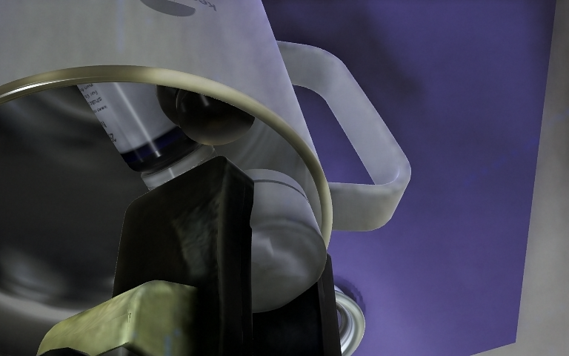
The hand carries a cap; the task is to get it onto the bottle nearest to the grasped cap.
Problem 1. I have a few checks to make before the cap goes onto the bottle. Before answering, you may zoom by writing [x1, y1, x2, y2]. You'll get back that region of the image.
[70, 30, 360, 320]
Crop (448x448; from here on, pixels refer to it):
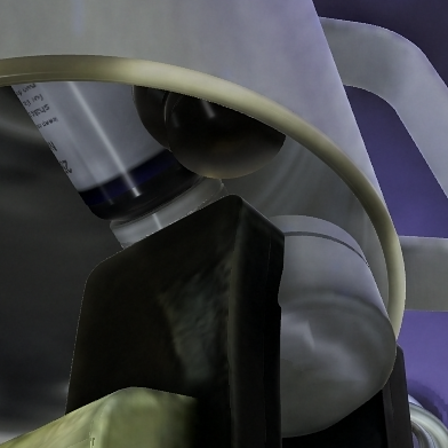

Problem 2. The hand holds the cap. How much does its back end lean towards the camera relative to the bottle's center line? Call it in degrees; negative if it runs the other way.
3

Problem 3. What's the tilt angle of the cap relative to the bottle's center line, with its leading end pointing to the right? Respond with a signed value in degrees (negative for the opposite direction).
-3

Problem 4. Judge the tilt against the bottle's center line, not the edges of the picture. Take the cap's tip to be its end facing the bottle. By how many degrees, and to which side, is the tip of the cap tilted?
3° to the left

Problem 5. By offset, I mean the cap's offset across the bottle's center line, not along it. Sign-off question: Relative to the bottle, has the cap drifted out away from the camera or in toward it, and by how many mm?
Out away from the camera, 2 mm

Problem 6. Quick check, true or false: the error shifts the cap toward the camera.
False
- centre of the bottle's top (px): (228, 131)
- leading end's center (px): (276, 288)
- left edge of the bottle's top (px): (168, 143)
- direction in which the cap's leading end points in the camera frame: [-0.25, -0.61, 0.75]
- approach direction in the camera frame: [-0.19, -0.66, 0.72]
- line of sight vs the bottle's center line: 37°
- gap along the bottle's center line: 2.8 cm
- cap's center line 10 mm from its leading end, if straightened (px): (290, 354)
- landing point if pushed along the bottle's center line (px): (243, 139)
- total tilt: 5°
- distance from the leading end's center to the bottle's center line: 0.3 cm
